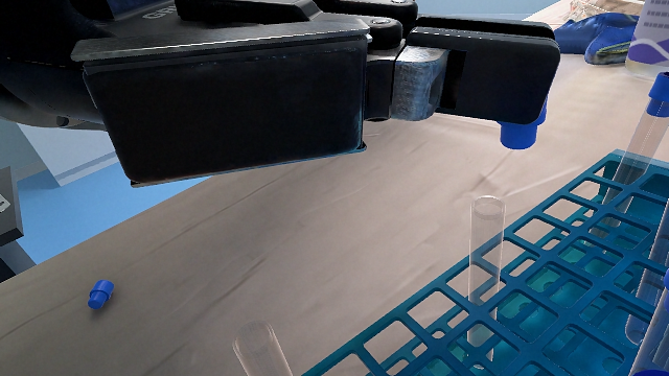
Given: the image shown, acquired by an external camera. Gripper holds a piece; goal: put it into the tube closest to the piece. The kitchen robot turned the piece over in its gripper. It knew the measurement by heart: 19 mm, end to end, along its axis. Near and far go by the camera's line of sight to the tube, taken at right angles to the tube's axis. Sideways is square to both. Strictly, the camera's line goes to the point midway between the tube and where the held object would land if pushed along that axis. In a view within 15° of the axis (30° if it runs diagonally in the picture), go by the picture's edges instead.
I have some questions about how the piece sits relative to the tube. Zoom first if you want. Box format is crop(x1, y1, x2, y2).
crop(450, 90, 600, 240)
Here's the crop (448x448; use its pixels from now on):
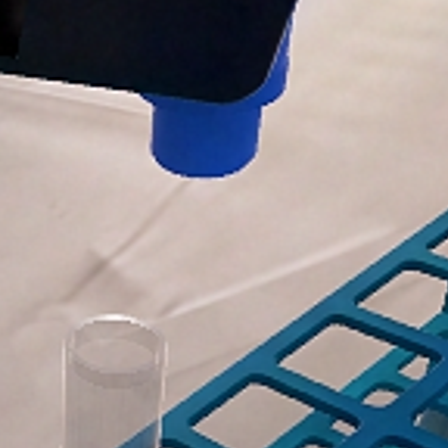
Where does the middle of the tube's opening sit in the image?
[114, 343]
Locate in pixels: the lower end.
[201, 157]
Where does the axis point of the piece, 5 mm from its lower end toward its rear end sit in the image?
[206, 114]
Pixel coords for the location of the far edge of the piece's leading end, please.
[202, 135]
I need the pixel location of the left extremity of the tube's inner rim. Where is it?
[71, 340]
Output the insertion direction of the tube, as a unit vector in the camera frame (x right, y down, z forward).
[0.18, 0.82, 0.54]
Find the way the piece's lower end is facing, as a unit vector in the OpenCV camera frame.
[0.18, 0.82, 0.55]
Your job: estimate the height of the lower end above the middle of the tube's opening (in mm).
26.8 mm
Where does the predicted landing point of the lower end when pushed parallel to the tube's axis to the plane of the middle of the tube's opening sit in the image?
[183, 360]
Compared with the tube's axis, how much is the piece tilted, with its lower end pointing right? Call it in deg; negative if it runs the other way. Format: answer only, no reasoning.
0
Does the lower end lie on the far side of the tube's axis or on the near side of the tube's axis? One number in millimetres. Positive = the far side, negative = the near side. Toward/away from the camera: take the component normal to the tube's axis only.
-2.2
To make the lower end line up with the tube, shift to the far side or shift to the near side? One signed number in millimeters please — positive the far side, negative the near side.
2.2
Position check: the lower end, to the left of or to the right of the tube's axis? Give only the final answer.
right
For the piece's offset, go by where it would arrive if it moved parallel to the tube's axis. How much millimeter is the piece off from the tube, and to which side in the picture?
7.6 mm to the right
